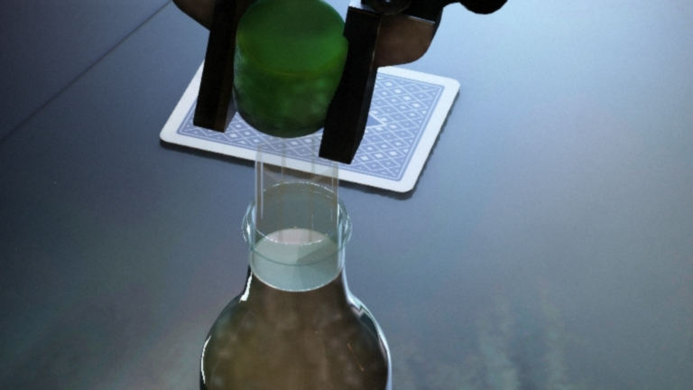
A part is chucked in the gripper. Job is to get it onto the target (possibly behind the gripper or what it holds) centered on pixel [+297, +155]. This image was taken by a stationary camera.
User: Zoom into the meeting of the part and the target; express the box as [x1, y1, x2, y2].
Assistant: [120, 0, 430, 310]
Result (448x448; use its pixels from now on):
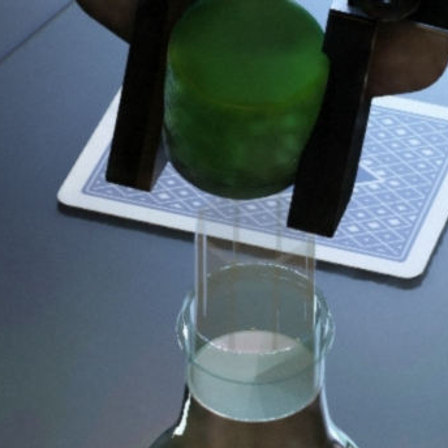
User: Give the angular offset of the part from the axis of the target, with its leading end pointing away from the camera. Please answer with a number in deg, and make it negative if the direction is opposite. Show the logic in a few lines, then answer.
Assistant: If it were straight, the part would be seen about 52° from end-on
It's seen about 37° from end-on
Its upper end leans 52 - 37 = 15° closer to the camera, so its leading end points farther from the camera
Answer: 15
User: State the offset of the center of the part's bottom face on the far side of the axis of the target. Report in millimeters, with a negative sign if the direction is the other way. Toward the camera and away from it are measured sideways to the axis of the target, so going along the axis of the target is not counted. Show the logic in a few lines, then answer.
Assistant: Leading end at (239, 136), target at (256, 225)
Gap along the axis ≈ 14.8 mm
Pushed straight on, it lands at (239, 209)
Its miss has a component of 16.3 px farther from the camera
Scale that way ≈ 3.98 px/mm
Offset = 16.3 / 3.98 = 4.1 mm
Answer: 4.1
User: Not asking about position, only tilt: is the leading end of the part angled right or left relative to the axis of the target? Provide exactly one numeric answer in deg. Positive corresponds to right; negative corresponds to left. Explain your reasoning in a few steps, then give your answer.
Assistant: Leading end at (239, 136)
20 mm back along its center line: (248, 59)
If it were straight, that would be at (239, 35)
The difference has a component of 9.3 px right
At about 6.48 px/mm, that's 9.3 / 6.48 = 1.4 mm
Its upper end leans asin(1.4 / 20) = 4° that way, so its leading end points left
Answer: -4
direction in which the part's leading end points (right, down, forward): [-0.09, 0.56, 0.82]
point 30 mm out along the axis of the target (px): (256, 75)
